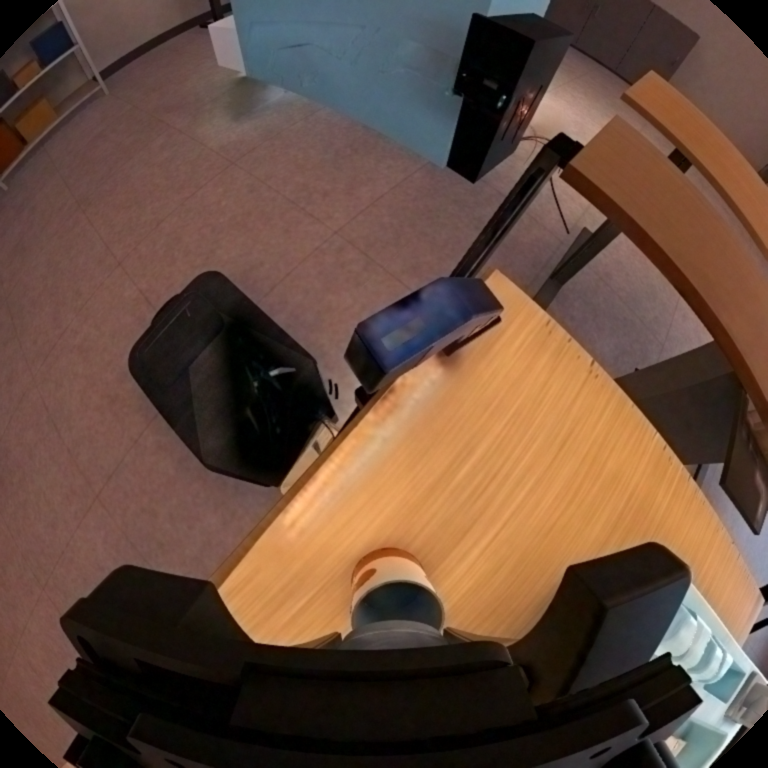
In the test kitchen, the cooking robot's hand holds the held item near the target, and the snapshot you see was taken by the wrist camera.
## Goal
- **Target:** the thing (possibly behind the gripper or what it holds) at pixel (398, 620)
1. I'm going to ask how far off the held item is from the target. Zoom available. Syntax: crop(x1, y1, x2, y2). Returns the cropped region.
crop(250, 540, 470, 760)
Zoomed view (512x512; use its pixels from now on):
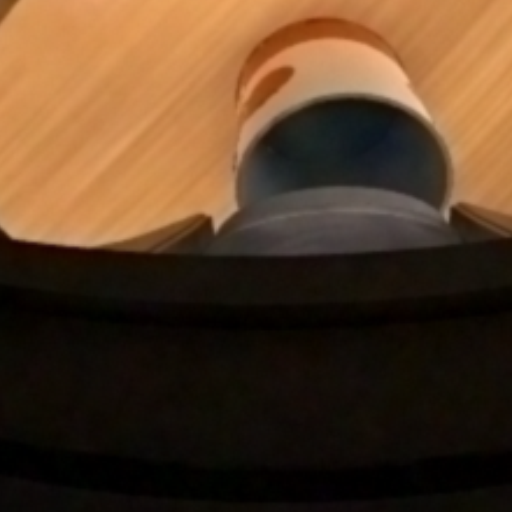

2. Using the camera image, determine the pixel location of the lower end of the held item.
(332, 249)

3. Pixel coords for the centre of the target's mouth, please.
(345, 188)

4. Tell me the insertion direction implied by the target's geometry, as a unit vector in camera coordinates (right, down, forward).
[-0.07, 0.20, 0.98]

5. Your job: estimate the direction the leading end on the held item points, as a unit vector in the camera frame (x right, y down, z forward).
[-0.02, -0.26, 0.97]

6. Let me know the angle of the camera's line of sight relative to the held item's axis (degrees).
59°

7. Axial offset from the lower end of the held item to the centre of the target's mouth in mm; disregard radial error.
24.9 mm

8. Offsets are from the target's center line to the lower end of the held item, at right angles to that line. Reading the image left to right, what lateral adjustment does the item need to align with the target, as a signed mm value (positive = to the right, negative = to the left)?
+4.9 mm

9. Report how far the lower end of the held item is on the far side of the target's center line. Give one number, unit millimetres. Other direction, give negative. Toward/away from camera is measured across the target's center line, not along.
-1.0

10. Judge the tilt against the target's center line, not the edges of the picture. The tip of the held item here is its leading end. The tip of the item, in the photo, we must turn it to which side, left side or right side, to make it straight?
left

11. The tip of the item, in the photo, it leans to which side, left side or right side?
right

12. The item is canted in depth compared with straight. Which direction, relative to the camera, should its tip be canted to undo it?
Away from the camera

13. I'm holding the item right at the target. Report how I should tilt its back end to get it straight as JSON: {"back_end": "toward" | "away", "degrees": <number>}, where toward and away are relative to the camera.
{"back_end": "toward", "degrees": 26}
